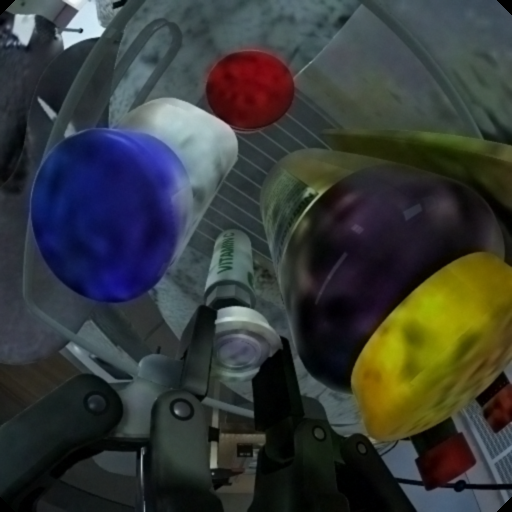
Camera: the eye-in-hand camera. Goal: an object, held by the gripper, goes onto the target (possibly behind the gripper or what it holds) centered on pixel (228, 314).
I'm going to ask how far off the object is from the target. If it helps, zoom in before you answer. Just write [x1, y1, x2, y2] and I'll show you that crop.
[170, 260, 300, 390]
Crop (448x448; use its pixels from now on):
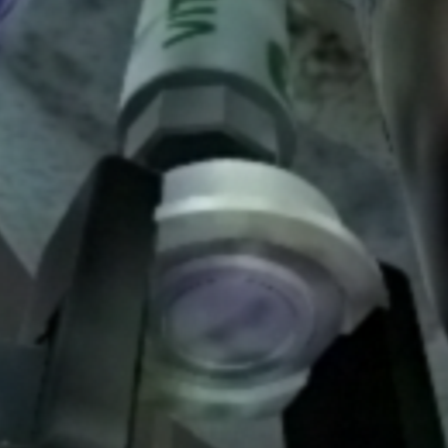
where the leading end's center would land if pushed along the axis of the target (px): (228, 154)
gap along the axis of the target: 19.2 mm
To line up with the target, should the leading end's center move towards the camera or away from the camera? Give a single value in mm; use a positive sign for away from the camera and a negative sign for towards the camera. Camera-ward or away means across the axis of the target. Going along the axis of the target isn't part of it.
+6.0
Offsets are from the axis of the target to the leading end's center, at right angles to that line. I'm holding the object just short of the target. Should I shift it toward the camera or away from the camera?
I should shift it away from the camera.
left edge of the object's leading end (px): (108, 248)
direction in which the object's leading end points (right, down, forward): [-0.09, -0.39, 0.91]
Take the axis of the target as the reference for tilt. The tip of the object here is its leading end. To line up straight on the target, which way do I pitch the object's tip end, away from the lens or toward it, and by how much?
Toward the lens, 4°
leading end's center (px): (227, 252)
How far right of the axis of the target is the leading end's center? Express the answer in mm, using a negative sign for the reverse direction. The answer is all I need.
+3.5
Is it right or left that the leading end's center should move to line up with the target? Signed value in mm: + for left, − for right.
+3.5
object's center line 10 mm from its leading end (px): (229, 310)
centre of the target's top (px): (202, 186)
